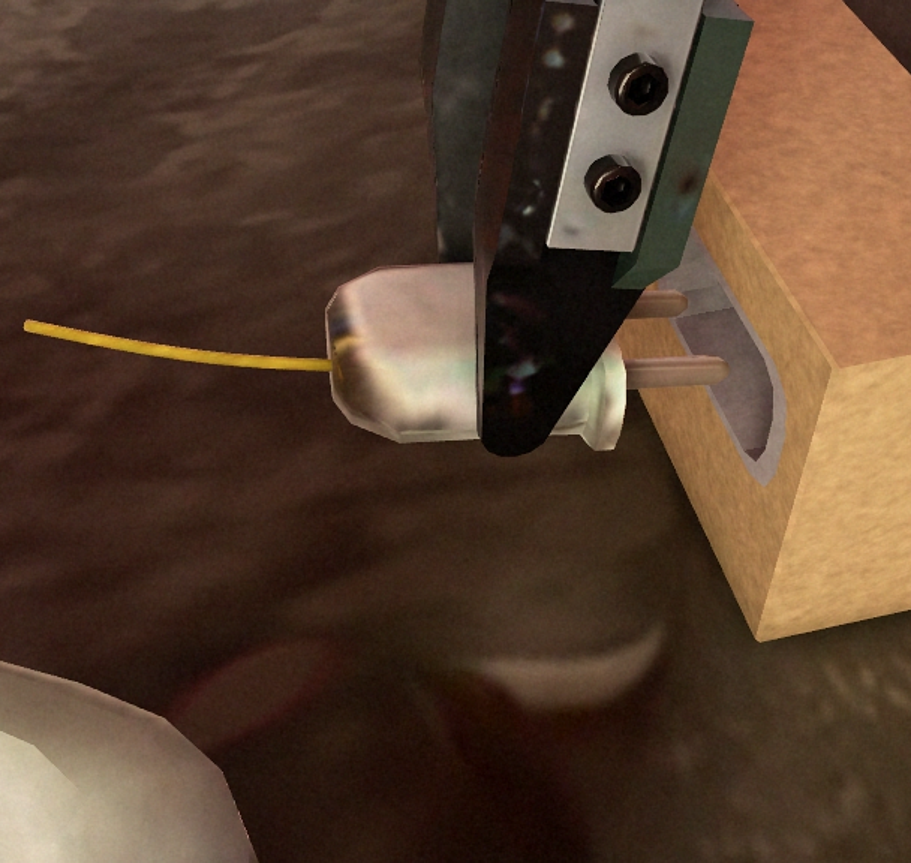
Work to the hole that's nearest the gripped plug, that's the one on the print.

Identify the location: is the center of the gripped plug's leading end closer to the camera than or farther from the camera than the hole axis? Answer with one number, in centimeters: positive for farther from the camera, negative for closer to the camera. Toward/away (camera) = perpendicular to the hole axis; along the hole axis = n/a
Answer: -1.44

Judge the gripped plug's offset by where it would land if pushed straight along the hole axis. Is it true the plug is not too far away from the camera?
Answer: Yes

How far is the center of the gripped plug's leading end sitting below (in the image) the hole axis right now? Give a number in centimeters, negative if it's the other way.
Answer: -0.06
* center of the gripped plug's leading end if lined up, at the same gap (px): (673, 344)
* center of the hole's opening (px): (714, 336)

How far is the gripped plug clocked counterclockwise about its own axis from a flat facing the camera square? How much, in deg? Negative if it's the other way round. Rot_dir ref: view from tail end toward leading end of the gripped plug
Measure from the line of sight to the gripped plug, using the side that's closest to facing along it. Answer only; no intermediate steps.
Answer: -33

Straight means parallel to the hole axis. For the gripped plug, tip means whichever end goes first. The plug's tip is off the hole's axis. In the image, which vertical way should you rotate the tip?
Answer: Up

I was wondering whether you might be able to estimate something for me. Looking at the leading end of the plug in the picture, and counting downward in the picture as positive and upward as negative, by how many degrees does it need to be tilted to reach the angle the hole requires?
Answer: -8°
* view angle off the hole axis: 70°

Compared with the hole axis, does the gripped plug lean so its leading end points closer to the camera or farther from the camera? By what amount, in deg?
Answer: 1° farther

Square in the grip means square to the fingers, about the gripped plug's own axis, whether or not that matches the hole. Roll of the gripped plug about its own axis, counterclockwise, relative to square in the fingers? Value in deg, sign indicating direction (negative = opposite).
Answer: 1

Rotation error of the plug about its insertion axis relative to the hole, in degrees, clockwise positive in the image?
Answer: -11
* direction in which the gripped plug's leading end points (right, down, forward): [0.99, -0.06, 0.12]
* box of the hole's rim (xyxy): [665, 223, 773, 456]
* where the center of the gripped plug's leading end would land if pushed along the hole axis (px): (749, 325)
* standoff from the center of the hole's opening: 0.65 cm
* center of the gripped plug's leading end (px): (705, 334)
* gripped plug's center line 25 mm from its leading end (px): (529, 343)
